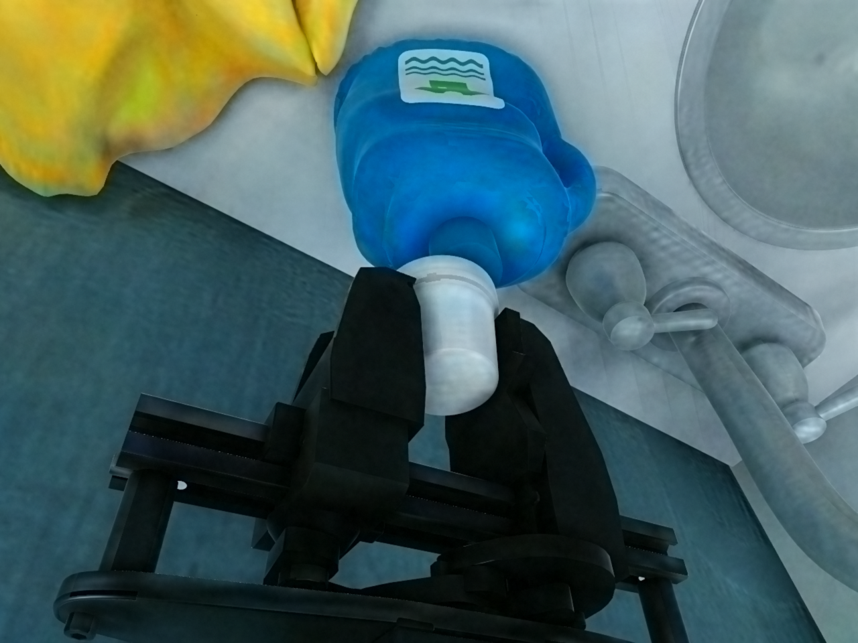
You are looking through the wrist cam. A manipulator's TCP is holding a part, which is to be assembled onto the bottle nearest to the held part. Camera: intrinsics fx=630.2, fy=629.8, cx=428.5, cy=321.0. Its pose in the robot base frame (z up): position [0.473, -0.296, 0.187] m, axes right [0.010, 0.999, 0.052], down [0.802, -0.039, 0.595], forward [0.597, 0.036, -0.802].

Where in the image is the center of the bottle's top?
(467,274)
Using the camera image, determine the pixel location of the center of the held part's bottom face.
(437,300)
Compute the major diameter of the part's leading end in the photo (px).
117 px
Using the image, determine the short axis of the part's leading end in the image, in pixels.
87 px
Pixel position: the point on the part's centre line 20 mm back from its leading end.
(446,369)
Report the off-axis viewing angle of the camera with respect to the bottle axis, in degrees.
33 degrees
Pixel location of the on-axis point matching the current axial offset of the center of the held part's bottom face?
(470,286)
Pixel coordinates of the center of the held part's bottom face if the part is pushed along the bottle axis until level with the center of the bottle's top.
(436,287)
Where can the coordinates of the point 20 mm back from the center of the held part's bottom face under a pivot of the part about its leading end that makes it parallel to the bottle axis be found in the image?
(444,360)
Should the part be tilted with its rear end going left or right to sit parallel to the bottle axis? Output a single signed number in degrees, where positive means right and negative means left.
0
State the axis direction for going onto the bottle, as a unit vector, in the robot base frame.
[0.00, 0.00, -1.00]
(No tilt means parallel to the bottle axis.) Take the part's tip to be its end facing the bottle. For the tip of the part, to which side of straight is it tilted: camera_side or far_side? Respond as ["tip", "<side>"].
["tip", "camera_side"]
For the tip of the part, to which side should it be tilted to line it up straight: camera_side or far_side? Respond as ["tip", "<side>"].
["tip", "far_side"]
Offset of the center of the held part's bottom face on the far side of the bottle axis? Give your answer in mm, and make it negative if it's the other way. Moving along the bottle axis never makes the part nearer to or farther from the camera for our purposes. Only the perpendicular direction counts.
2
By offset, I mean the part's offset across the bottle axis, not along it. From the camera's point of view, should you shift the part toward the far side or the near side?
The near side
